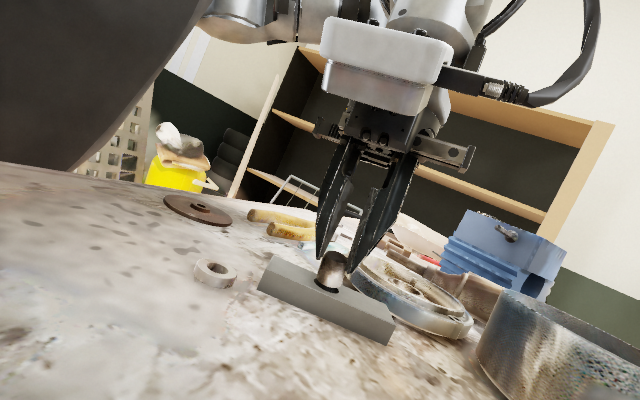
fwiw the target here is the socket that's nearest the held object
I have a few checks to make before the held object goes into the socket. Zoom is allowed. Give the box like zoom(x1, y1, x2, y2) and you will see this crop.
zoom(290, 220, 390, 320)
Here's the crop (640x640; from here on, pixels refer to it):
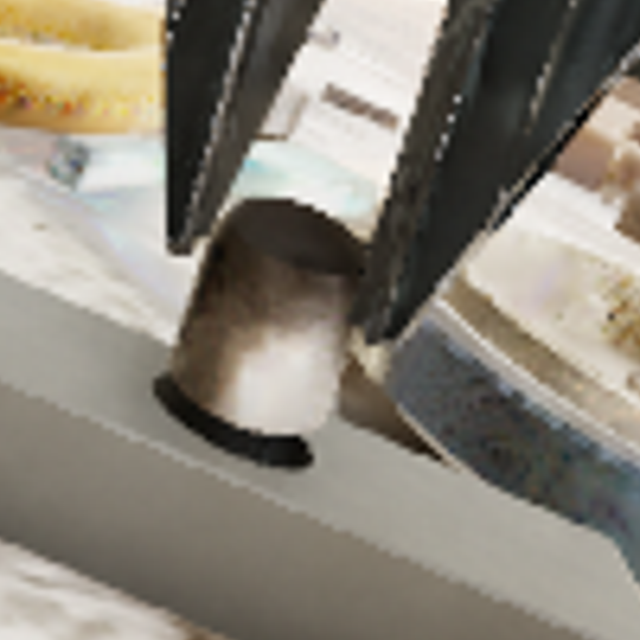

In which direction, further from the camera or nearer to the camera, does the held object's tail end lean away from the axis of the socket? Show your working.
If it were straight, the held object would be seen about 73° from end-on
It's seen about 63° from end-on
Its tail end leans 73 - 63 = 10° nearer to the camera, so its leading end points further from the camera
Answer: nearer

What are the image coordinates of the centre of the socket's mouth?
(232, 419)

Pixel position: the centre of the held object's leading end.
(248, 383)

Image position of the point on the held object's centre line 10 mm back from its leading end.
(279, 294)

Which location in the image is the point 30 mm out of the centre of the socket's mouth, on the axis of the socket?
(361, 143)

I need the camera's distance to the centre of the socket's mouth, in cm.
20.6 cm

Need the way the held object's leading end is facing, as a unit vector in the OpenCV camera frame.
[-0.29, 0.93, 0.24]

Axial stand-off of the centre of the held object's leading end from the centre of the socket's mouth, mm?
3.6 mm

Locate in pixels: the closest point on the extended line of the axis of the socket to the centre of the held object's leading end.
(247, 386)

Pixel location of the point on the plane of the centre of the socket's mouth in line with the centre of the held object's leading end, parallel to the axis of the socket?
(233, 416)

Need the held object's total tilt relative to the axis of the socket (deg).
11

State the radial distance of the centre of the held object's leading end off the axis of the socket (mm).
0.8
